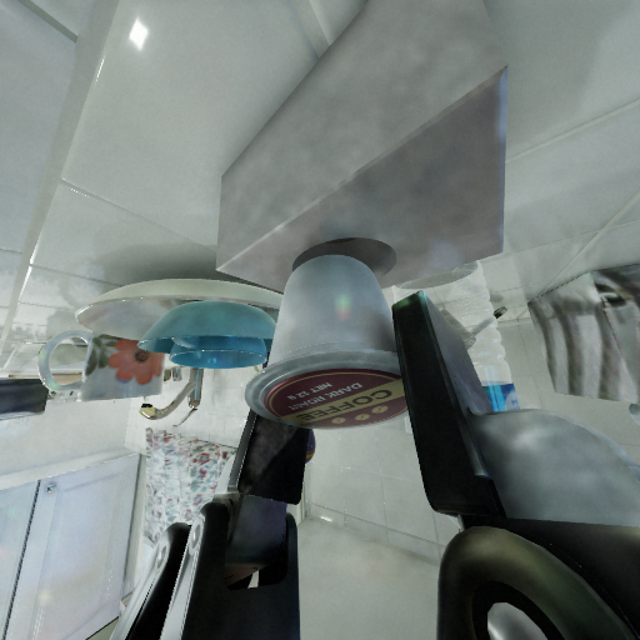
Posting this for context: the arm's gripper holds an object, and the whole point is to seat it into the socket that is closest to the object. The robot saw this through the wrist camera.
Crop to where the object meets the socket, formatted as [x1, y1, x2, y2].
[200, 190, 510, 500]
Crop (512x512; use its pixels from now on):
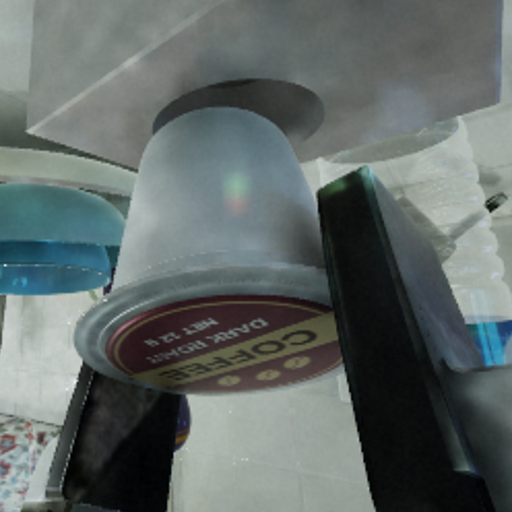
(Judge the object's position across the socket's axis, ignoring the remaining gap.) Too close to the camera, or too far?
Too far.
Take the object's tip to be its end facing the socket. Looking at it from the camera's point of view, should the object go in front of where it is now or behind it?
front
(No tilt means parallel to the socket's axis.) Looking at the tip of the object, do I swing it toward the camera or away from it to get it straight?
Toward
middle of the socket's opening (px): [236, 130]
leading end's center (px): [216, 170]
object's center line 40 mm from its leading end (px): [229, 322]
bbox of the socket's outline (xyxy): [151, 78, 325, 163]
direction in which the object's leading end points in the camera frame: [-0.02, -0.75, 0.66]
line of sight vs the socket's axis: 63°
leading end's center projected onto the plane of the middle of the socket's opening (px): [214, 138]
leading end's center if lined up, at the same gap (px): [239, 163]
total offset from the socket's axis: 6.5 mm
